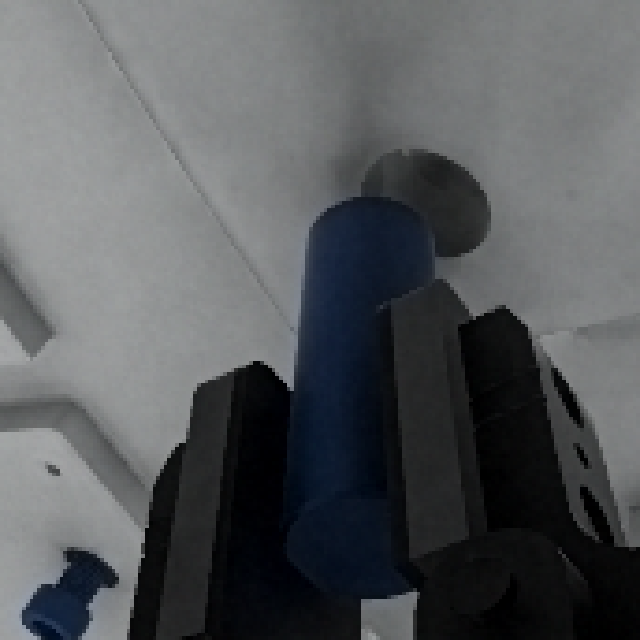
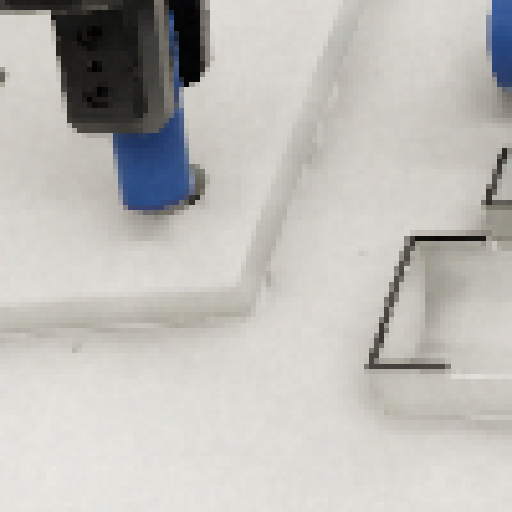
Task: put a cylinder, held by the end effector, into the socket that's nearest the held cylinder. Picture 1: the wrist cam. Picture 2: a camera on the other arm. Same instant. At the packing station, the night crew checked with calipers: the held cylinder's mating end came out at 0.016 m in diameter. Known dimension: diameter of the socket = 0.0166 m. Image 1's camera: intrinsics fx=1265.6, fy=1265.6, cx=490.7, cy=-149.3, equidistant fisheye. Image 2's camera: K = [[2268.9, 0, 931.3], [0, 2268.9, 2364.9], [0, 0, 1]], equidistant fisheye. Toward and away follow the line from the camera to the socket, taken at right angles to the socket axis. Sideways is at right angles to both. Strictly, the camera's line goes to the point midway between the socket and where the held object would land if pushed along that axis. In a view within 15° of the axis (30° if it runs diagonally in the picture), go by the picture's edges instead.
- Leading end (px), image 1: (370, 247)
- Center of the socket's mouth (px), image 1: (425, 205)
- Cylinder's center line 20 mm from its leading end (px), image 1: (369, 349)
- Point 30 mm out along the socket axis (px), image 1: (334, 366)
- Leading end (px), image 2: (157, 195)
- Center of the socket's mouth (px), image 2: (170, 189)
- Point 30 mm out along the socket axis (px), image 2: (128, 117)
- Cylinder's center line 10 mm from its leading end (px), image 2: (152, 162)
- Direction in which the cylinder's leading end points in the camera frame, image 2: [-0.14, 0.05, 0.99]
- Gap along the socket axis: 0.6 cm
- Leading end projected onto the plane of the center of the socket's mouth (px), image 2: (165, 209)
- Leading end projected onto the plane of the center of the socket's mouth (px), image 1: (387, 219)
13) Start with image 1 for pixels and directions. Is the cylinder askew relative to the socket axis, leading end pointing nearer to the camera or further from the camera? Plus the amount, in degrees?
13 deg further
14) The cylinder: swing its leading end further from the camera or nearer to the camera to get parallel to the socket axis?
Nearer
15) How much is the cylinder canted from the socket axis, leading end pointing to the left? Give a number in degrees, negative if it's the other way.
+17
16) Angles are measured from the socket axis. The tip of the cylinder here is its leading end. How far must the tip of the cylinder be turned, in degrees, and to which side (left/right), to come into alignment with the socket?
17 degrees, right
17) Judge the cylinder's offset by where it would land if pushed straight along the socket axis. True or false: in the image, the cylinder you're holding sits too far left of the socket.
True
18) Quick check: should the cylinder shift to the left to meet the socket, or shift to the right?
It should shift to the right.
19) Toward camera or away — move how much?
5 mm toward the camera.
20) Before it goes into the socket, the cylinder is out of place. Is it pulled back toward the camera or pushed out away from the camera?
Pushed out
